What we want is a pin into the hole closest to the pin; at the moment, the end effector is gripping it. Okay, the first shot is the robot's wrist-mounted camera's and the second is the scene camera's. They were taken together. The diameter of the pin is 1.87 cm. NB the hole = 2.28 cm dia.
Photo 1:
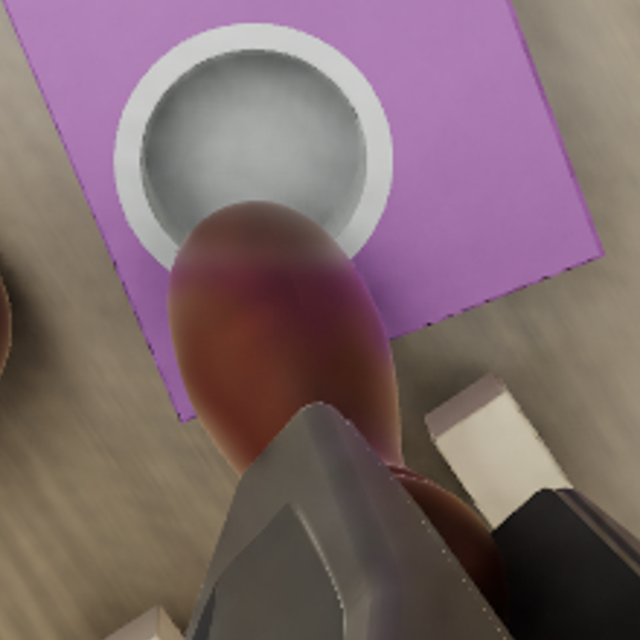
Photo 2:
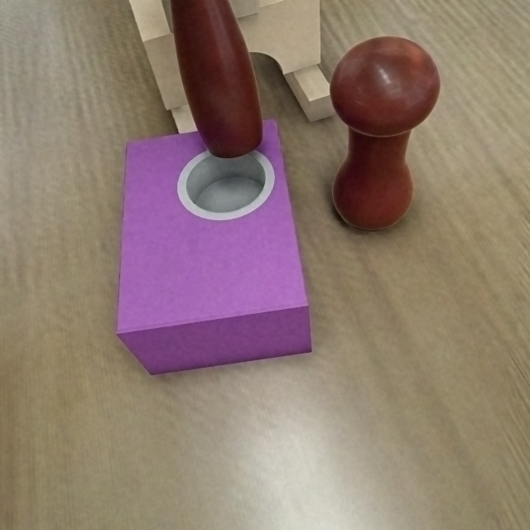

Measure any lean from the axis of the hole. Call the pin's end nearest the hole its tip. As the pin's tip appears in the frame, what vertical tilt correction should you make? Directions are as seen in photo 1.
Tip tilted down
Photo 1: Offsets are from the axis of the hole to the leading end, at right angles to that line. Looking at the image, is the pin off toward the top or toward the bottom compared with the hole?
It's off toward the bottom of the image.
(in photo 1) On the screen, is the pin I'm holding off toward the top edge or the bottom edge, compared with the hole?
bottom
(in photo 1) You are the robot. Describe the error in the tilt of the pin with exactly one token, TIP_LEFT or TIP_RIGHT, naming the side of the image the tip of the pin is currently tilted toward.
TIP_LEFT
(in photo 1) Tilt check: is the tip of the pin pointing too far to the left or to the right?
left
